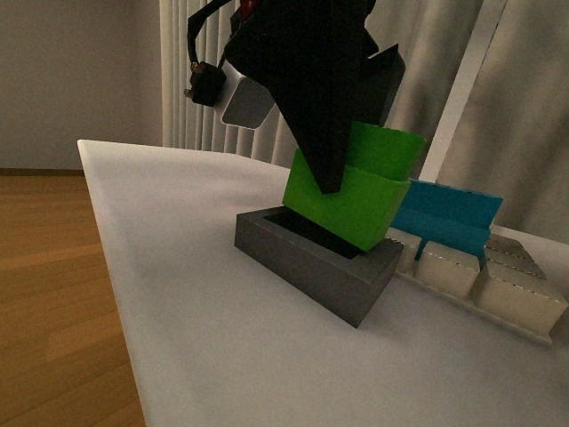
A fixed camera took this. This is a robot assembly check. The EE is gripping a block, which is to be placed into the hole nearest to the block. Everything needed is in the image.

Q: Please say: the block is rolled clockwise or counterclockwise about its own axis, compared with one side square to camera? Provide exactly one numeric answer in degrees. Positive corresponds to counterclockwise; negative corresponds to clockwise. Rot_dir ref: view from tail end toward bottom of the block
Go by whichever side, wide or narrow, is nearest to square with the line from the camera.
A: -23.0
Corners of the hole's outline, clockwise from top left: [261, 217], [291, 210], [372, 243], [350, 260]
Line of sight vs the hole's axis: 68.8°
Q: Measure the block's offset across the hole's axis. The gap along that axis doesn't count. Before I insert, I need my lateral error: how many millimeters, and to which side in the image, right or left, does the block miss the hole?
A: 8 mm, right
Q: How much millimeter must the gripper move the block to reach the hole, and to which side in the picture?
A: 8 mm to the left
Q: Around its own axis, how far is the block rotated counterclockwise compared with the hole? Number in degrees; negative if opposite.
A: -0.4
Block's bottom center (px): [329, 220]
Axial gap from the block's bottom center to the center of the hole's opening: 7 mm
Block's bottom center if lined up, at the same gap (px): [316, 218]
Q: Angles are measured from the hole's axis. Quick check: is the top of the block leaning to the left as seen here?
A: No.
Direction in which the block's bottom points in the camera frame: [-0.25, 0.89, 0.38]
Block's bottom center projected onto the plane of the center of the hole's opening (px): [327, 231]
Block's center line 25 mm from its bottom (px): [343, 183]
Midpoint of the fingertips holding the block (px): [346, 192]
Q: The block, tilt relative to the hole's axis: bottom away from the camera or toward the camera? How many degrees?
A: 3.0° away
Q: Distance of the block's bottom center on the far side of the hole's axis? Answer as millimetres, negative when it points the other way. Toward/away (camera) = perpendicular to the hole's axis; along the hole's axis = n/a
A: 3
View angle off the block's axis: 69.5°
